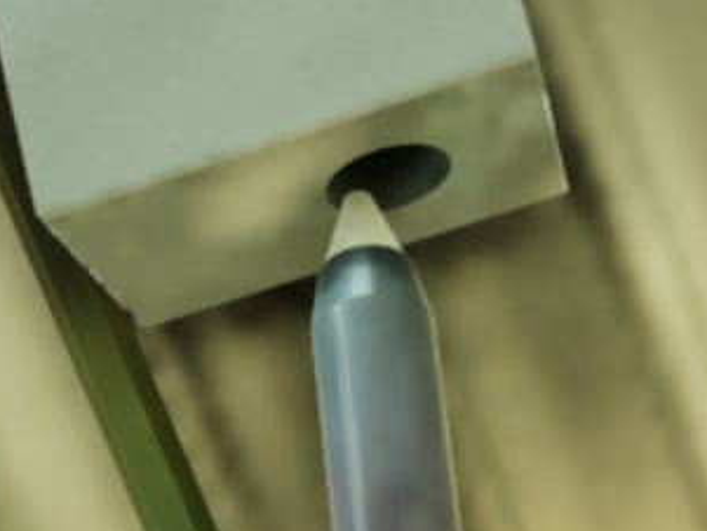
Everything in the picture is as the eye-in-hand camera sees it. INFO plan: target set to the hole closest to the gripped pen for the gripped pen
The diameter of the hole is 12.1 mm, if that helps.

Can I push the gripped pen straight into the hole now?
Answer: Not yet. Tilt the gripped pen's tail end 7° right and 9° away from the camera, pivoting on its leading end. Shift the gripped pen 3.2 mm right. Then push it straight in.
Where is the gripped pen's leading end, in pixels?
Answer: (357, 196)
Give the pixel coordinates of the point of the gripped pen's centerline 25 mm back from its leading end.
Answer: (385, 435)
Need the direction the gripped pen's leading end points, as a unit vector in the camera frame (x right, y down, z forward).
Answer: [-0.11, -0.93, 0.34]
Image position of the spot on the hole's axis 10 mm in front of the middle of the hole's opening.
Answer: (414, 276)
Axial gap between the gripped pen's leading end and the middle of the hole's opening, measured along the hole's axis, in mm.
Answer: 0.6 mm
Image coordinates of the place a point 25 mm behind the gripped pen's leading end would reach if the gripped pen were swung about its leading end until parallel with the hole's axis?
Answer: (424, 444)
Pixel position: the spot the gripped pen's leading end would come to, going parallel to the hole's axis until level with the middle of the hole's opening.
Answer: (355, 191)
